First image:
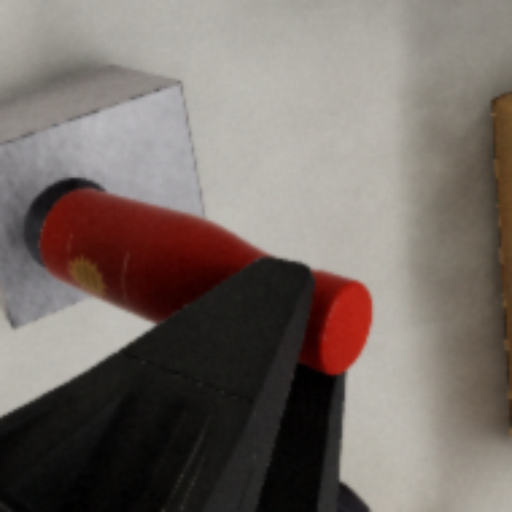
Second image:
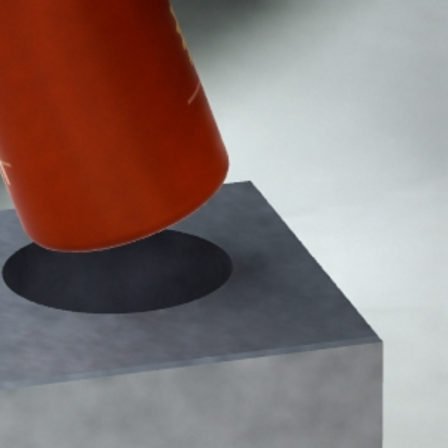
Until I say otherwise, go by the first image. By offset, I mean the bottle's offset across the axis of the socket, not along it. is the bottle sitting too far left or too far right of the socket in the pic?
too far left
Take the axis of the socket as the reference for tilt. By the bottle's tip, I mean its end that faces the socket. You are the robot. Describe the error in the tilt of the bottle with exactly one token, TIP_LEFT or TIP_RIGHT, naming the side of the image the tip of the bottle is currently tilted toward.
TIP_LEFT
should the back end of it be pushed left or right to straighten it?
left
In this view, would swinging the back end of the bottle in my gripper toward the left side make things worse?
No
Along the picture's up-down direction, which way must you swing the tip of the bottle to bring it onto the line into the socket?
Upward
